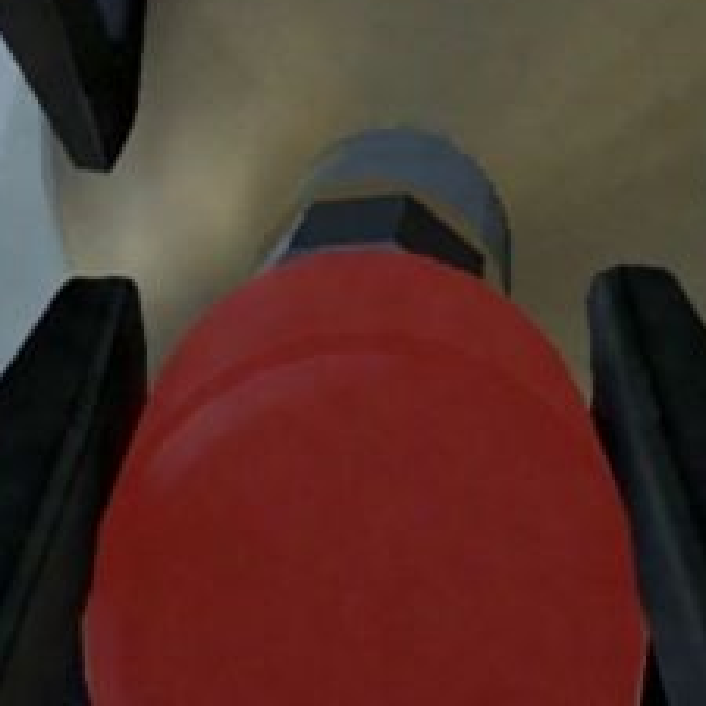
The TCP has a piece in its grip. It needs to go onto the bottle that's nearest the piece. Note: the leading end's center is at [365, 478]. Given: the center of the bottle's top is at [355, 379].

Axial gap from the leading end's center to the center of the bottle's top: 37 mm
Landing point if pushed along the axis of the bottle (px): [410, 292]
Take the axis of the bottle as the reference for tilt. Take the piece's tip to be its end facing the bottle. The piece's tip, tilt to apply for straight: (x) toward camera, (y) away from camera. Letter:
x
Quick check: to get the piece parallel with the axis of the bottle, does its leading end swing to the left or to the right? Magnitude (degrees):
Right, 6 deg
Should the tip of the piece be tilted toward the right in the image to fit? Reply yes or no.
yes
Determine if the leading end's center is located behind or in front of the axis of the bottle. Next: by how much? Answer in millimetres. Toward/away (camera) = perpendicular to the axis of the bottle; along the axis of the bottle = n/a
In front, 9 mm
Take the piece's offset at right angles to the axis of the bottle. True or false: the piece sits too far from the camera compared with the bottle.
False
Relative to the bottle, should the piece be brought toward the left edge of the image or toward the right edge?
It should be brought toward the left edge.
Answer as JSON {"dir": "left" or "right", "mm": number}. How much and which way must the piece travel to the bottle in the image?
{"dir": "left", "mm": 3}
